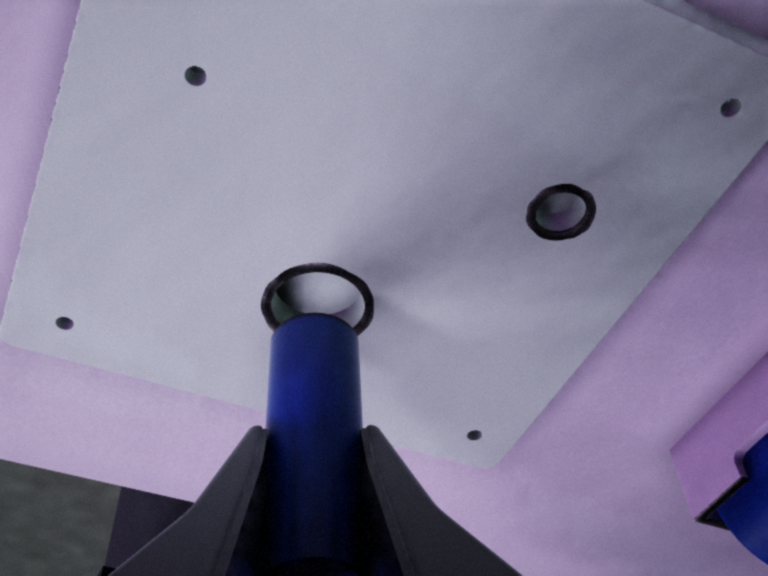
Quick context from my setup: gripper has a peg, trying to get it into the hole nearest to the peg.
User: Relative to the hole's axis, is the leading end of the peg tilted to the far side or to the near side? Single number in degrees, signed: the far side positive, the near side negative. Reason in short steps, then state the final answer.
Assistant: If it were straight, the peg would be seen about 45° from end-on
It's seen about 44° from end-on
Its tail end leans 45 - 44 = 1° to the near side, so its leading end points to the far side
Answer: 1

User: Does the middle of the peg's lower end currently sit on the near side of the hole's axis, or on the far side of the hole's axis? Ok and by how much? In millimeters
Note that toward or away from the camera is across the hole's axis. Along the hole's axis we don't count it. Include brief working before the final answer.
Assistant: Leading end at (314, 343), hole at (318, 308)
Gap along the axis ≈ 12.7 mm
Pushed straight in, it lands at (315, 296)
Its miss has a component of 11.2 px to the near side
Scale that way ≈ 3.86 px/mm
Offset = 11.2 / 3.86 = 2.9 mm
Answer: near side, 2.9 mm

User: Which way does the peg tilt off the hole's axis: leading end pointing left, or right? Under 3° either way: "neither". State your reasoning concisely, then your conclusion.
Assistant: Leading end at (314, 343)
30 mm back along its center line: (314, 477)
If it were straight, that would be at (311, 478)
The difference has a component of 2.7 px right
At about 6.41 px/mm, that's 2.7 / 6.41 = 0.4 mm
Its tail end leans asin(0.4 / 30) = 1° that way, so its leading end points left
Answer: neither
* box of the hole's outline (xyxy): [271, 272, 364, 341]
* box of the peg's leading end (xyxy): [270, 310, 358, 374]
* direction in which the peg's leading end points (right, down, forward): [-0.05, -0.65, 0.76]
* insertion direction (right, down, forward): [-0.04, -0.66, 0.75]
